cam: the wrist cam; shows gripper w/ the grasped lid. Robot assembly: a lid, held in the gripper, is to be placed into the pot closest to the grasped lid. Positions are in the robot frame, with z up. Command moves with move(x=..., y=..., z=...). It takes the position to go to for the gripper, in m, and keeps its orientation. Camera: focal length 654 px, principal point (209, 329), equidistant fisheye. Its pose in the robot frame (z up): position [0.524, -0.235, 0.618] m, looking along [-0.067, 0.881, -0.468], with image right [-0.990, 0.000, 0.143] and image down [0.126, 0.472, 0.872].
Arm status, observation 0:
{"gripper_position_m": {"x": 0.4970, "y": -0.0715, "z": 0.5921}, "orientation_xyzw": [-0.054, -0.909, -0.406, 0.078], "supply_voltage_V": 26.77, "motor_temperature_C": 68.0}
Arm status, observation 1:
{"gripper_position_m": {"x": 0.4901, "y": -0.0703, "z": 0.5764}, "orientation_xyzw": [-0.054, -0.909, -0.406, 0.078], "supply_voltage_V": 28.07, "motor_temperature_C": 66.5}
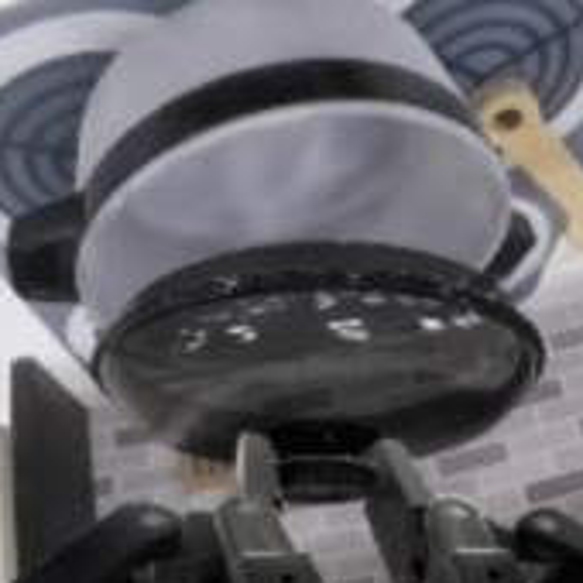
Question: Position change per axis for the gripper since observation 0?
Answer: {"x": -0.0069, "y": 0.0012, "z": -0.0157}
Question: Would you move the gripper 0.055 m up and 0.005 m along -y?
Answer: move(x=0.4901, y=-0.0753, z=0.6314)
